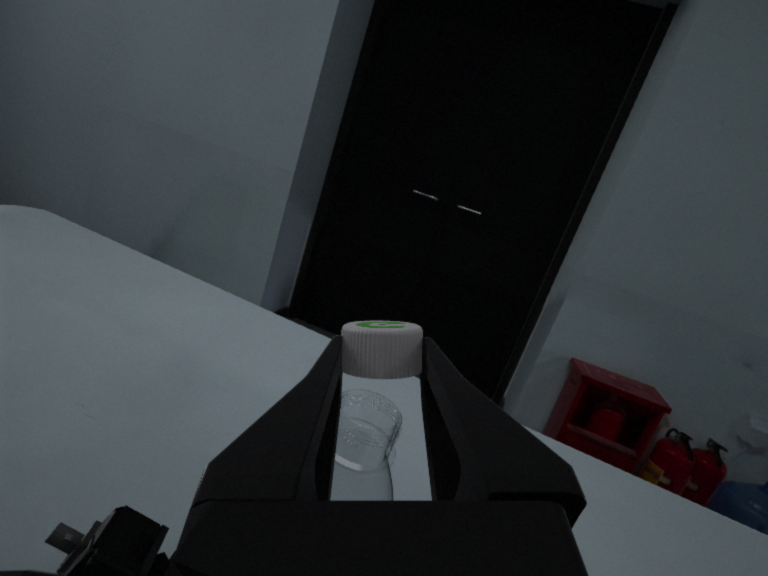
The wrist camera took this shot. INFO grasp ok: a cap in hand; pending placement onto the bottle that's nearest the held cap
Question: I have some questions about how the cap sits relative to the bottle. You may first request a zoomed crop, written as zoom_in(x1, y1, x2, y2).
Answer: zoom_in(260, 280, 440, 460)
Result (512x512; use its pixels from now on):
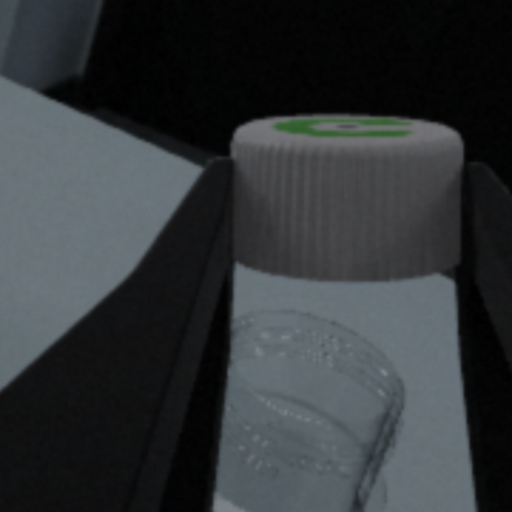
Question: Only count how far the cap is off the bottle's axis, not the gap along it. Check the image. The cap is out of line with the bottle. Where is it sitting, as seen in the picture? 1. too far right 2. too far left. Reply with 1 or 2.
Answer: 2
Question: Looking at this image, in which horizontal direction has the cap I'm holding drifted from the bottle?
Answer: To the left.
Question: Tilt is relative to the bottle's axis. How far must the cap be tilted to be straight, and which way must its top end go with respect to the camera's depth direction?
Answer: 11.2 degrees, top end toward the camera
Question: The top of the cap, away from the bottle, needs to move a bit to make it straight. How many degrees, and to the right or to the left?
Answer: 18.4° to the right
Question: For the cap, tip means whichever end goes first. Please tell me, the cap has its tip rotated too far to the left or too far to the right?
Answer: Too far to the right.
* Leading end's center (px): (345, 252)
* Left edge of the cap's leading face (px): (230, 247)
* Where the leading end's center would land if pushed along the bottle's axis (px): (306, 362)
